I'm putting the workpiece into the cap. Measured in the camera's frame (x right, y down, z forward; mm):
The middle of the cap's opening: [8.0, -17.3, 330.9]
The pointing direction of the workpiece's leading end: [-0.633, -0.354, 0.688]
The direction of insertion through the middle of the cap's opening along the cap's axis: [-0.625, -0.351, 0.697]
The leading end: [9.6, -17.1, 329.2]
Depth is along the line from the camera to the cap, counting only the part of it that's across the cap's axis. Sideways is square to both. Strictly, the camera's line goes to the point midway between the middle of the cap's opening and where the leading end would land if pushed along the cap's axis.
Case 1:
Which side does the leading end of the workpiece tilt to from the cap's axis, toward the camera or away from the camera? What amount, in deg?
1° toward
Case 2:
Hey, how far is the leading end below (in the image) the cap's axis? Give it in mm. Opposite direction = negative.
-1
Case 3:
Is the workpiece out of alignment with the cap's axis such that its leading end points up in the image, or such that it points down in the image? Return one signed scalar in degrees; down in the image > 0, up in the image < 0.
0
